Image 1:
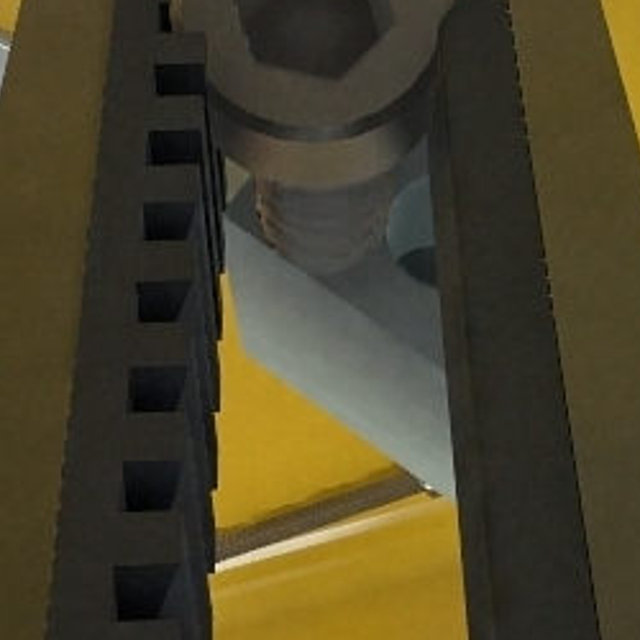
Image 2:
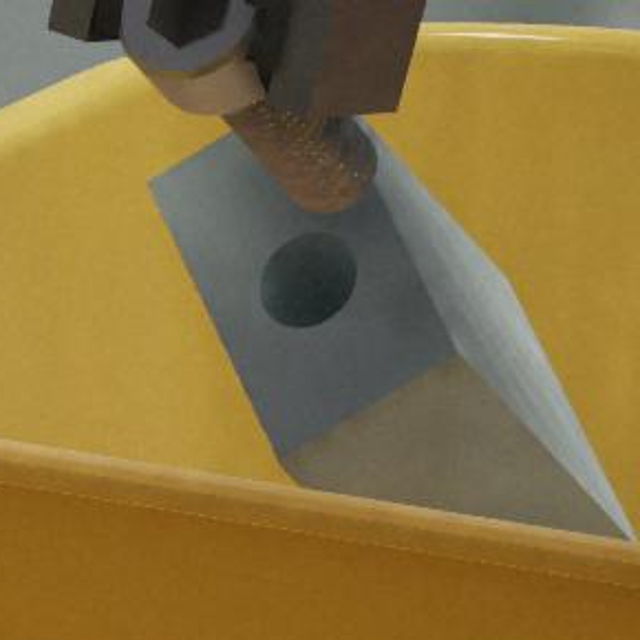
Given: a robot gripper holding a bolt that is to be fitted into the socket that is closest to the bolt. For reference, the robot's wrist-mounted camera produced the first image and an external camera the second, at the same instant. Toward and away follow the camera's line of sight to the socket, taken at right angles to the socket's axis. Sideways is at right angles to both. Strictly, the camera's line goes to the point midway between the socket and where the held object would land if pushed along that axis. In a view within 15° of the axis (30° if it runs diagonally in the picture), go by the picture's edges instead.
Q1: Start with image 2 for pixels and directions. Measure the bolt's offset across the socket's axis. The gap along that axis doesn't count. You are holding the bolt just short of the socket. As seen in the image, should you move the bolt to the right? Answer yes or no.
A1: No
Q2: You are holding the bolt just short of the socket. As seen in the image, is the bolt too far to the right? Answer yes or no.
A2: Yes
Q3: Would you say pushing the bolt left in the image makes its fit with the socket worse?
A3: No
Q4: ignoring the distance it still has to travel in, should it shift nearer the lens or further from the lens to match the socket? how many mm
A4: further from the lens, 5.9 mm
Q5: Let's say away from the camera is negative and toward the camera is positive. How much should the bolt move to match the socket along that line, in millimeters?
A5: -5.9 mm
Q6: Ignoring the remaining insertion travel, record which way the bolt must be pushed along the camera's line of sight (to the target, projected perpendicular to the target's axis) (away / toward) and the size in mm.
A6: Away, 5.9 mm
